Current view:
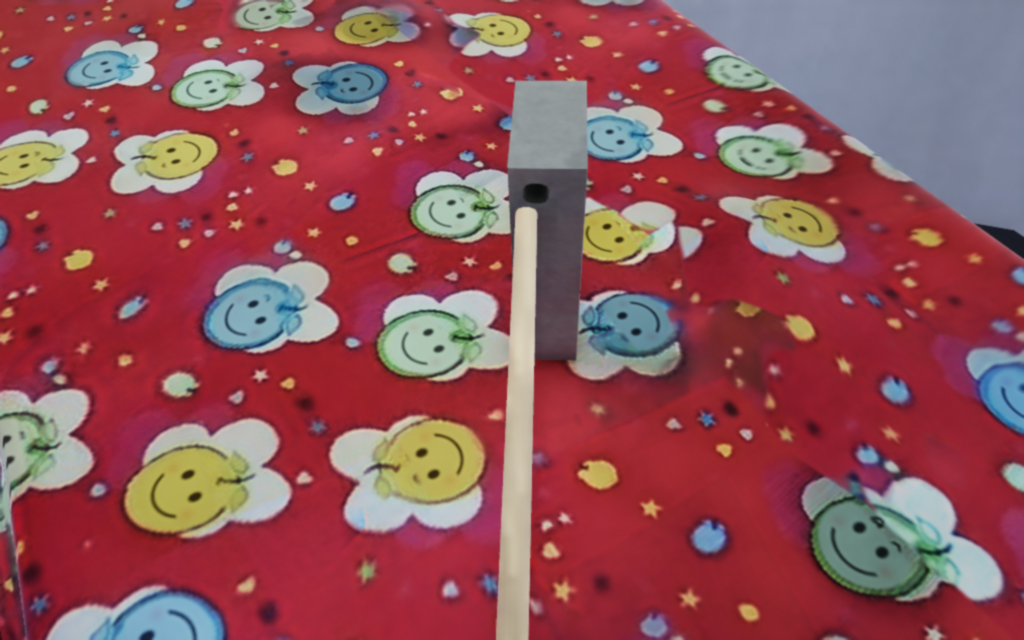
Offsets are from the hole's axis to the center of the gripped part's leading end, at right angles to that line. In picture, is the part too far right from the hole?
No
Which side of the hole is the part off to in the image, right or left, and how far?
Left, 2 mm
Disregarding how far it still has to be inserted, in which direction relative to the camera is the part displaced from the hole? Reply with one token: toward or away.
toward
